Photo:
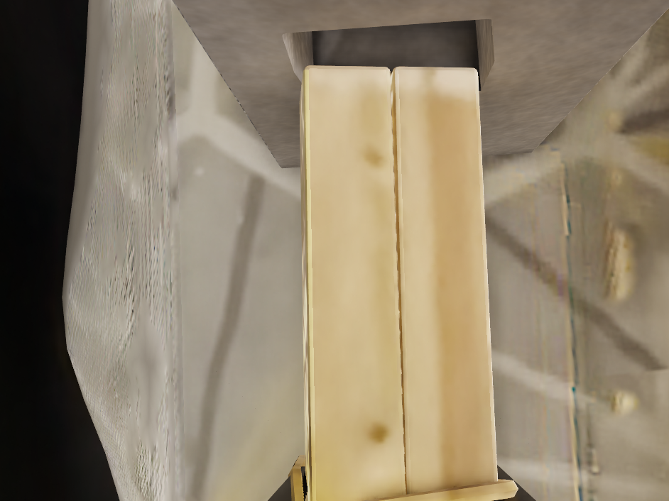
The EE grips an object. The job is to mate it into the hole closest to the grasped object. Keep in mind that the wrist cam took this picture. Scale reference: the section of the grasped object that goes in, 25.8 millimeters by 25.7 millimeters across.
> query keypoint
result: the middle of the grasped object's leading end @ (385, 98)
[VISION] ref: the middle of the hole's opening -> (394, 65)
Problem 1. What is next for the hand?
Tilt the object's tail end 2° away from the viewer, pivoting on its leading end. Roll it 8° anticlockwise, as seen from its tail end. Shift the object 1.6 mm to the right and 3.7 mm toward the viewer. Then guide it straight in.
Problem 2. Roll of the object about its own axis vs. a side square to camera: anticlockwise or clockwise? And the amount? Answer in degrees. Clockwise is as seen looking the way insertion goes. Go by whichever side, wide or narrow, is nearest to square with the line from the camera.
clockwise, 10°
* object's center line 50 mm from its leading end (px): (396, 444)
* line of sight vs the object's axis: 70°
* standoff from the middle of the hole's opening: 3.5 mm
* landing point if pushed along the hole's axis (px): (384, 75)
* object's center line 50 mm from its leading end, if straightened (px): (407, 441)
